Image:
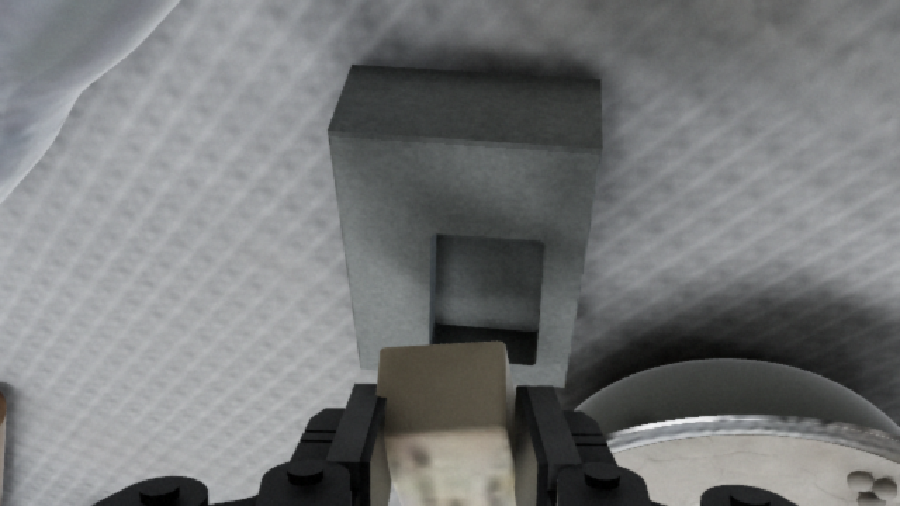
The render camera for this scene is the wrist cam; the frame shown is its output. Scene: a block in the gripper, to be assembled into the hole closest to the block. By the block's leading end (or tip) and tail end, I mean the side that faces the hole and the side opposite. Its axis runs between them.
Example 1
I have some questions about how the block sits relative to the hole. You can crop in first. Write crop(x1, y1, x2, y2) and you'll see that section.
crop(230, 76, 660, 506)
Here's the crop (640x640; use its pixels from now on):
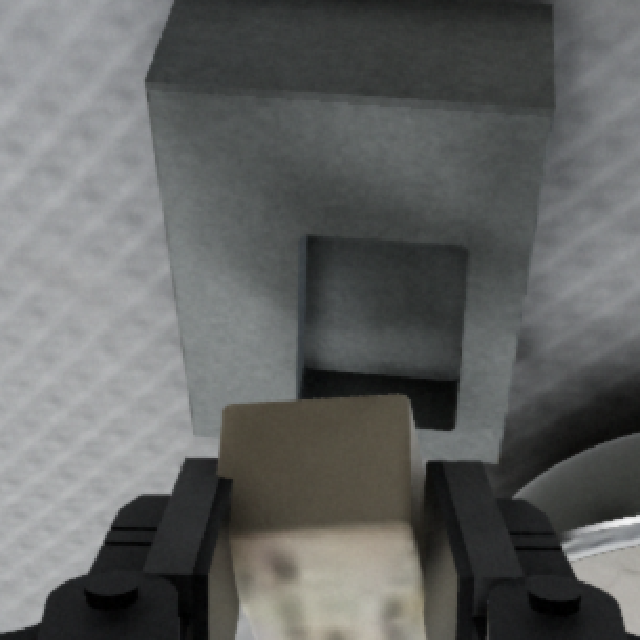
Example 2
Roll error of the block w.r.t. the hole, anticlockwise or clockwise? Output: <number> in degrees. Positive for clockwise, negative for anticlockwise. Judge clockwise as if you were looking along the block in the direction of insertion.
-6.6
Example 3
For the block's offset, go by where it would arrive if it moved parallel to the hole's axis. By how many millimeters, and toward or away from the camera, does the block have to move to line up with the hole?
2.7 mm away from the camera.
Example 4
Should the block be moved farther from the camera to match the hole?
Yes
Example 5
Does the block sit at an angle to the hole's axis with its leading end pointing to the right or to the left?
left
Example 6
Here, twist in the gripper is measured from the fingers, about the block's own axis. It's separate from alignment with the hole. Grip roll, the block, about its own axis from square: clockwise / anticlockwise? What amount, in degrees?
7.8° anticlockwise
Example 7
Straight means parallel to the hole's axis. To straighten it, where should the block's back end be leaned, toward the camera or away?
It should be leaned toward the camera.
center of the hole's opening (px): (378, 339)
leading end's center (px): (333, 475)
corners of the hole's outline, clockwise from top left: (289, 232), (475, 246), (455, 431), (296, 417)
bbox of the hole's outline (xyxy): [289, 232, 475, 431]
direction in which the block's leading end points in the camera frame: [0.02, -0.80, 0.60]
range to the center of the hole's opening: 18.8 cm
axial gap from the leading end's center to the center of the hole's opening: 28.0 mm
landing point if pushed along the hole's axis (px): (354, 324)
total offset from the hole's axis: 4.8 mm
